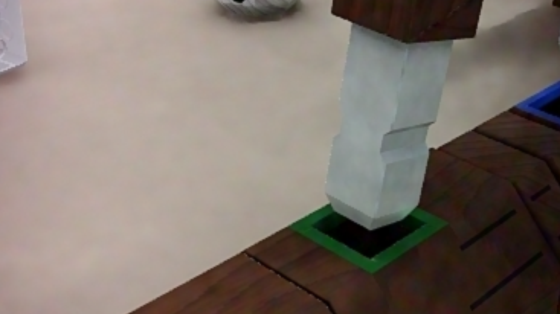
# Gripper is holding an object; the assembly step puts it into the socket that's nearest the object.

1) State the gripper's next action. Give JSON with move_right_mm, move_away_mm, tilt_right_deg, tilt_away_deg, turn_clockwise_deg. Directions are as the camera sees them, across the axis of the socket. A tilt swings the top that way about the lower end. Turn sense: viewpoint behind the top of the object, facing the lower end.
{"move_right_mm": 0.1, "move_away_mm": 4.9, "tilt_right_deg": -10, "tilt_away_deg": -9, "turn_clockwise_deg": 1}
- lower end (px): [368, 216]
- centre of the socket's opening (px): [368, 224]
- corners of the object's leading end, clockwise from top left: [327, 210], [366, 199], [407, 221], [370, 234]
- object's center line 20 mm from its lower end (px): [388, 108]
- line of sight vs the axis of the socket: 56°
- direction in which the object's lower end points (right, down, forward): [-0.21, 0.89, 0.40]
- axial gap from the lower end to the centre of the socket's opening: 5.1 mm
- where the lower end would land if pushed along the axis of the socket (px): [368, 239]
